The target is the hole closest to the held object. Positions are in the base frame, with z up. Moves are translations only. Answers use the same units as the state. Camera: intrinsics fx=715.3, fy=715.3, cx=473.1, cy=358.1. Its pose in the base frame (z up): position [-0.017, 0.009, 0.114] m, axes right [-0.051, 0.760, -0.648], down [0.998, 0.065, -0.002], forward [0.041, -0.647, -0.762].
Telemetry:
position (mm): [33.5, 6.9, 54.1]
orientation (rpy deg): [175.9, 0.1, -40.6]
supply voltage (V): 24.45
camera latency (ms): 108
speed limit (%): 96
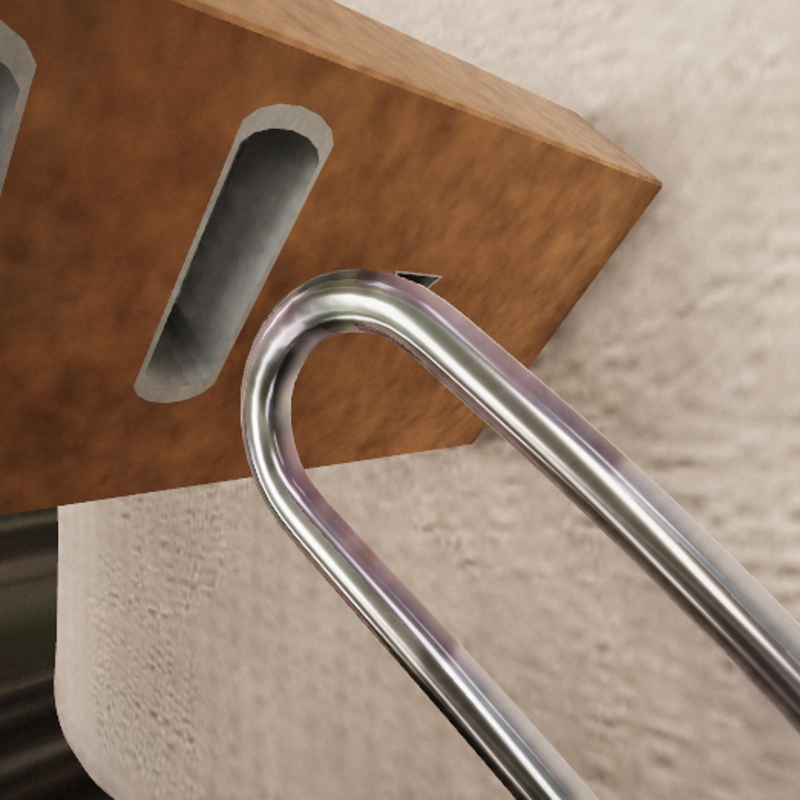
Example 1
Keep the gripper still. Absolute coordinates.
[33.5, 6.9, 54.1]
